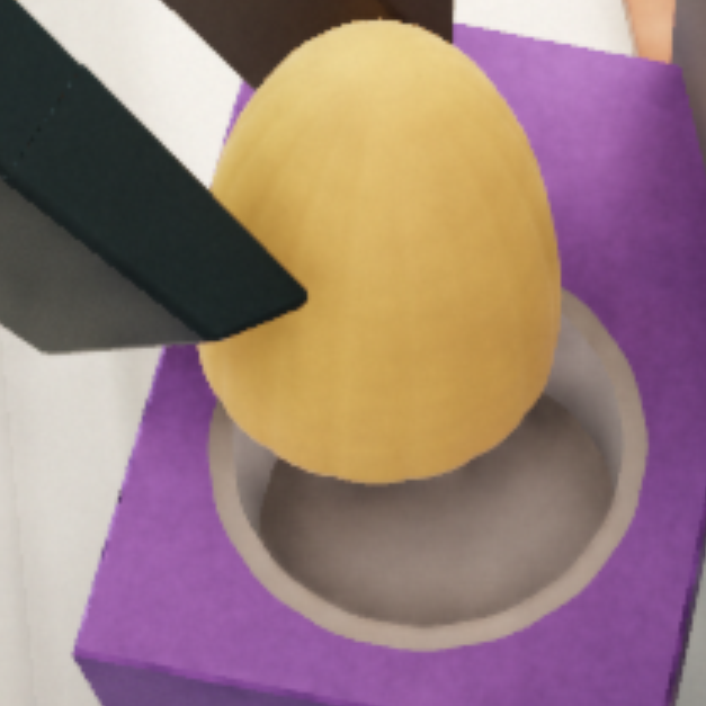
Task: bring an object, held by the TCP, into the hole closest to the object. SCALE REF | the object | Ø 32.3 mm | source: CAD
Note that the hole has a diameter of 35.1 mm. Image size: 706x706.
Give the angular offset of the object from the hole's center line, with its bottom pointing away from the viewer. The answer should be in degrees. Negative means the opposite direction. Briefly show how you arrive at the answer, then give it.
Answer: If it were straight, the object would be seen about 25° from end-on
It's seen about 26° from end-on
Its tail end leans 26 - 25 = 1° away from the viewer, so its bottom points toward the viewer
=> -1
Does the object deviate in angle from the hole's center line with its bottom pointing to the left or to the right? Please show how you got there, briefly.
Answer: Bottom at [378, 320]
30 mm back along its center line: [381, 153]
If it were straight, that would be at [352, 160]
The difference has a component of 29.1 px to the right
At about 12.66 px/mm, that's 29.1 / 12.66 = 2.3 mm
Its tail end leans asin(2.3 / 30) = 4° that way, so its bottom points to the left
=> left
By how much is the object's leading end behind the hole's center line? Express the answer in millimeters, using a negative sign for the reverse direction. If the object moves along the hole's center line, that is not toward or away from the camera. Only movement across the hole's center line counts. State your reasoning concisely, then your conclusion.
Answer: Bottom at [378, 320], hole at [429, 442]
Gap along the axis ≈ 4.8 mm
Pushed straight in, it lands at [382, 342]
Its miss has a component of 105.5 px away from the viewer
Scale that way ≈ 10.02 px/mm
Offset = 105.5 / 10.02 = 10.5 mm
=> 10.5
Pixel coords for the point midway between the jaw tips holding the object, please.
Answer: [315, 192]
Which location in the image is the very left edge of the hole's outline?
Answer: [233, 470]
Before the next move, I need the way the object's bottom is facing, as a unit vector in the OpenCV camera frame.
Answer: [-0.14, 0.39, 0.91]
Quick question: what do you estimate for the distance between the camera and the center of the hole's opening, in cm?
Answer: 23.3 cm
